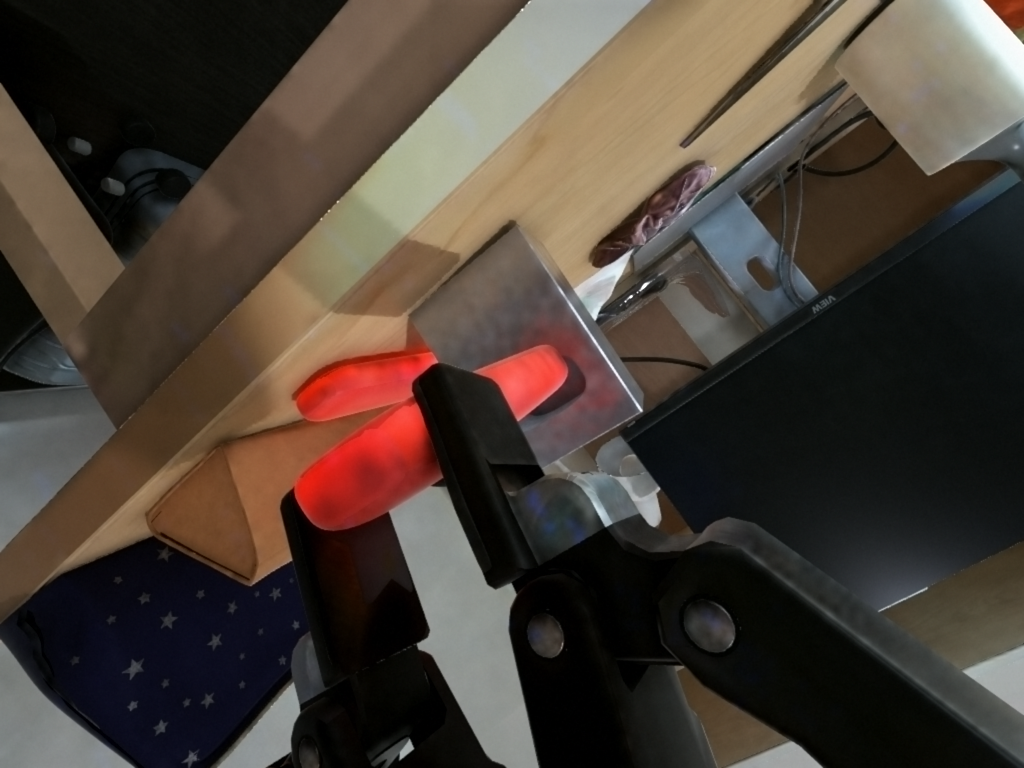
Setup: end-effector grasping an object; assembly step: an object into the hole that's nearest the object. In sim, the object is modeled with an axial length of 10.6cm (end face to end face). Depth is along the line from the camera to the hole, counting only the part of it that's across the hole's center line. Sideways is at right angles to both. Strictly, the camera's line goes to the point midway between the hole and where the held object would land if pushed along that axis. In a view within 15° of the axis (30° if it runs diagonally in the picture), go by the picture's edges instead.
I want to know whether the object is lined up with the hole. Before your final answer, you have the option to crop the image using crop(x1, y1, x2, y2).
crop(280, 160, 720, 600)
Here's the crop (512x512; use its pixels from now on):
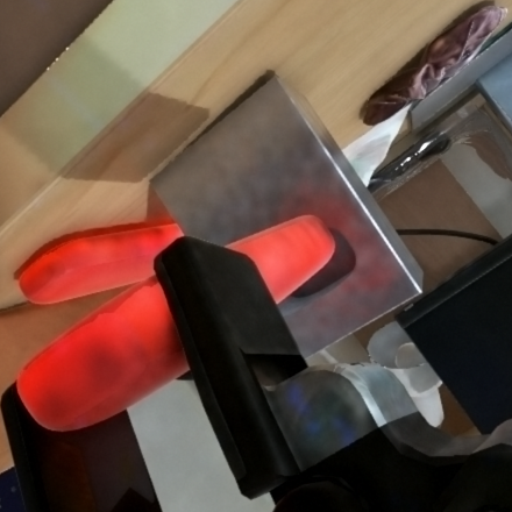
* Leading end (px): (277, 263)
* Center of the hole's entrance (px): (300, 274)

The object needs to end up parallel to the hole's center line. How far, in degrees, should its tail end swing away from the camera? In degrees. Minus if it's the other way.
0.3
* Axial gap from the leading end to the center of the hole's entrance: 29 mm
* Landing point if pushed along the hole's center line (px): (297, 252)
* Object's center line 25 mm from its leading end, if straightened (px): (253, 274)

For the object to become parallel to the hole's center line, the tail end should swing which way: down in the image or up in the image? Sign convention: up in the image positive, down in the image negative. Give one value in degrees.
1.2
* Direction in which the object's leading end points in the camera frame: [0.28, -0.15, 0.95]
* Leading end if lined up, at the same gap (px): (280, 287)
